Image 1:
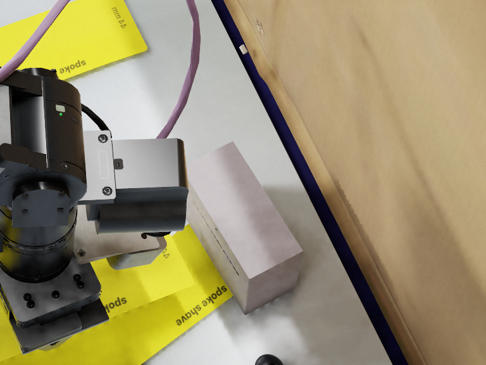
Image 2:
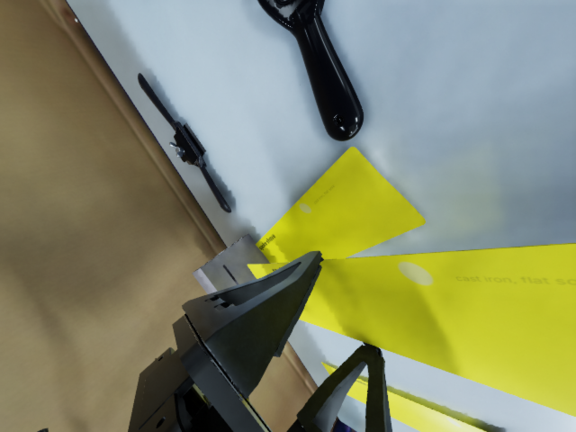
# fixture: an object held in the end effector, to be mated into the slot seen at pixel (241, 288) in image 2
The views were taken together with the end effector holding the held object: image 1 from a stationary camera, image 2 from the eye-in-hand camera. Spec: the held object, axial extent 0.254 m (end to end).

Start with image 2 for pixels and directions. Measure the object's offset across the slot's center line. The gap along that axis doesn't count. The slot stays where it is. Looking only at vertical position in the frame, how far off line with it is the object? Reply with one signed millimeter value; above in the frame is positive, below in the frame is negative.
-4.1 mm
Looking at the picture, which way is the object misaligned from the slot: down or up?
Down
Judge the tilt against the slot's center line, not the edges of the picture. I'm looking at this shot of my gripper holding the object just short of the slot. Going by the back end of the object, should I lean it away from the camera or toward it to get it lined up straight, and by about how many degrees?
Away from the camera, 4°
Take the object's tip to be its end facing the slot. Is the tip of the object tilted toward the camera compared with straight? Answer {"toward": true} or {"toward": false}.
{"toward": false}
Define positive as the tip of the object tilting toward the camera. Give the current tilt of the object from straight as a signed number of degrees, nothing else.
-4
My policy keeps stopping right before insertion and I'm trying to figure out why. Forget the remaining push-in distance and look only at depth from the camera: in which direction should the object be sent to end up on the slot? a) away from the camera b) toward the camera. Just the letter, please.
b
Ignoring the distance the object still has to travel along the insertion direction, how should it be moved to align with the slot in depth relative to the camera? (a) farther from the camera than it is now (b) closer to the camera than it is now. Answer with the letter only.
b
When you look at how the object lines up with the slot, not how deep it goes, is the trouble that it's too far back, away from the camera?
Yes
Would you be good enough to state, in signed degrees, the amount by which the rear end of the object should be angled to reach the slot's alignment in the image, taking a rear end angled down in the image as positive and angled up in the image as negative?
-7°
